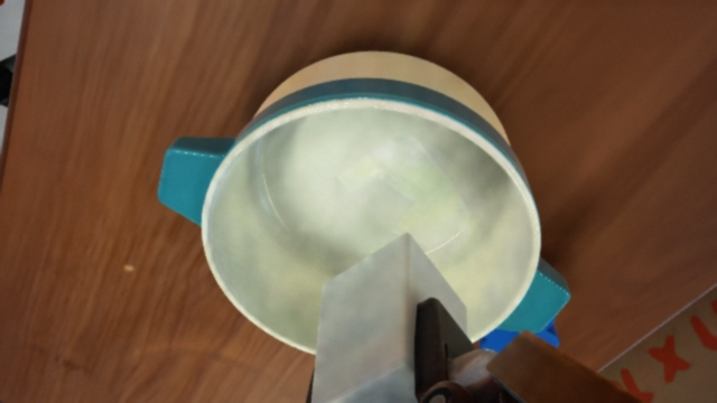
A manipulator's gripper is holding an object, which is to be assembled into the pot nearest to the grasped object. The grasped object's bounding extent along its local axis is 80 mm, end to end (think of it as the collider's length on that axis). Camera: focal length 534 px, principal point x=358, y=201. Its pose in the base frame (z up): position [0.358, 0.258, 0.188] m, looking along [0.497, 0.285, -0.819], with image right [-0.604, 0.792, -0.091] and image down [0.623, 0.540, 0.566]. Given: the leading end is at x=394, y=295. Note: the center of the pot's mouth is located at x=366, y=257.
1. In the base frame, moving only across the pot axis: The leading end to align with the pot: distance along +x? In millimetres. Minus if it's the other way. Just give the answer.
7.3
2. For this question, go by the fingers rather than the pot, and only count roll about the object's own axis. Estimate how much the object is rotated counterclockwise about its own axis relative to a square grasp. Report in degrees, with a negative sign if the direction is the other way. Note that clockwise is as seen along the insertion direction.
-1.1
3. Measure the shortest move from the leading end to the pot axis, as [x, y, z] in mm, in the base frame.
[7.3, -8.6, 0.0]
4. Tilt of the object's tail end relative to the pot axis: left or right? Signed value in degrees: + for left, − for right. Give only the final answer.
-0.4
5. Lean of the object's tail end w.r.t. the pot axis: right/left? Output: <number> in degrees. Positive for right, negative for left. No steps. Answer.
0.4
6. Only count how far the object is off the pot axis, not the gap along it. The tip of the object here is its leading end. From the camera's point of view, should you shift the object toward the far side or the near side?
The far side
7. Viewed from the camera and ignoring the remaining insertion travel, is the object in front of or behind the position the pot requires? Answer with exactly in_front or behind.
in_front
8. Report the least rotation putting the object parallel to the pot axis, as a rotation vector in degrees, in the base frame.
[-6, 10, 0]
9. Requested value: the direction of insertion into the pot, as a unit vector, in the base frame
[0.00, 0.00, -1.00]
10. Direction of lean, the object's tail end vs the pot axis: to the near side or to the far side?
Near side
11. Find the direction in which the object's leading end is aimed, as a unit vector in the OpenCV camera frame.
[0.07, -0.39, 0.92]
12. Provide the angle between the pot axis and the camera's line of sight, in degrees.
40.8°
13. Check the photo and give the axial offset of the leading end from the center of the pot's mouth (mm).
19.6 mm
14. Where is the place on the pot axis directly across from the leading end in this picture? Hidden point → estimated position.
x=361, y=294
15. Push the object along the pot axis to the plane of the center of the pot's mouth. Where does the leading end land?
x=396, y=257
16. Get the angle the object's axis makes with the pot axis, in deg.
11.4°
